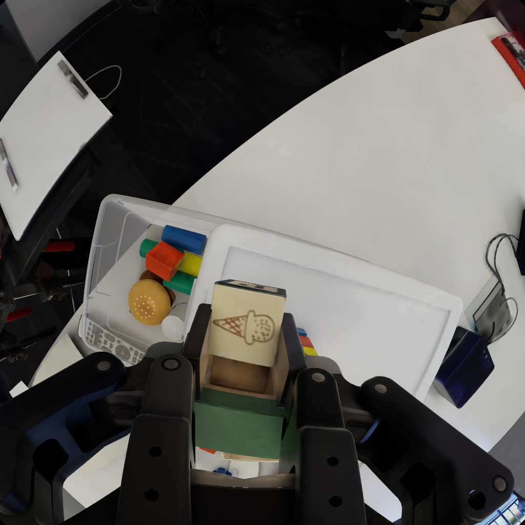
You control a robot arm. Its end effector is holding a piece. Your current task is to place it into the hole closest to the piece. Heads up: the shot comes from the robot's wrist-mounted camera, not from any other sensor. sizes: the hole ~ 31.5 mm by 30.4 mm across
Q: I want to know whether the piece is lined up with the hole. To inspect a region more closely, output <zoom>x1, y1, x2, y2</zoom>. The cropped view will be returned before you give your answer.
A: <zoom>150, 240, 320, 410</zoom>
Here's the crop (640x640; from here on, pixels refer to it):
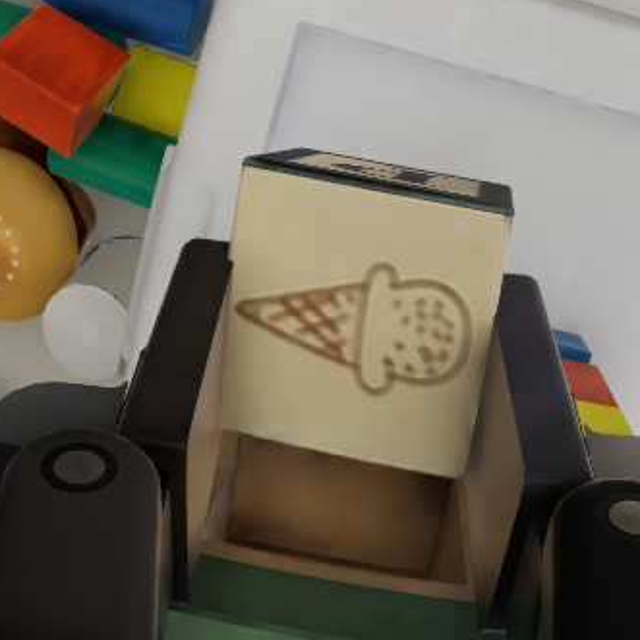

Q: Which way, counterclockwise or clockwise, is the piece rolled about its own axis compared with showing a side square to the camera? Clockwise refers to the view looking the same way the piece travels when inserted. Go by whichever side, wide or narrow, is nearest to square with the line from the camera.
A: clockwise

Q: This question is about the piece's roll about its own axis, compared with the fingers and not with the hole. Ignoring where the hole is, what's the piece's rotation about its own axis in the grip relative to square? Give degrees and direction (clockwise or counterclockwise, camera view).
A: 10° clockwise

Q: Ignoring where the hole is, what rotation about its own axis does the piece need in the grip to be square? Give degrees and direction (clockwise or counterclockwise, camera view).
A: 10° counterclockwise

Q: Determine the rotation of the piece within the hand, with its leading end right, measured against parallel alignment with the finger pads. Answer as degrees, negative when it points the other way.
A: -3

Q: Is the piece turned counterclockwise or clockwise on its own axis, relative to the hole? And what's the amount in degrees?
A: clockwise, 7°

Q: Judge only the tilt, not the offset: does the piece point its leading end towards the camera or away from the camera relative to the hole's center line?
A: towards

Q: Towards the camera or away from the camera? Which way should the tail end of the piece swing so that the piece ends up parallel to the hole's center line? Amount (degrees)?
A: towards, 5°

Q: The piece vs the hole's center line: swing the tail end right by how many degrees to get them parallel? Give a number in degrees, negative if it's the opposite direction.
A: +1

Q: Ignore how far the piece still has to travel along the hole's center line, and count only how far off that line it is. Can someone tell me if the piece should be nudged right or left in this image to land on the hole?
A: It should be nudged right.

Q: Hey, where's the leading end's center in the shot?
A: [350, 417]

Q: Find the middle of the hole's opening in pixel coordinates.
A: [341, 502]

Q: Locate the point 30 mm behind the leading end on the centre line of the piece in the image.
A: [392, 181]

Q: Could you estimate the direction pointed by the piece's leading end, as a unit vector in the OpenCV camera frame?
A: [-0.18, 0.98, -0.01]

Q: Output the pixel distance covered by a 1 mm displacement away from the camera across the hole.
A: 3.7

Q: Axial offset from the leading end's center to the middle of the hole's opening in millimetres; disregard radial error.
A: 13.2 mm

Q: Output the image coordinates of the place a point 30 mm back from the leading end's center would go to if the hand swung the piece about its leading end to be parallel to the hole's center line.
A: [396, 184]

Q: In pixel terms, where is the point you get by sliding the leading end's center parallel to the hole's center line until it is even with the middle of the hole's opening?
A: [333, 506]
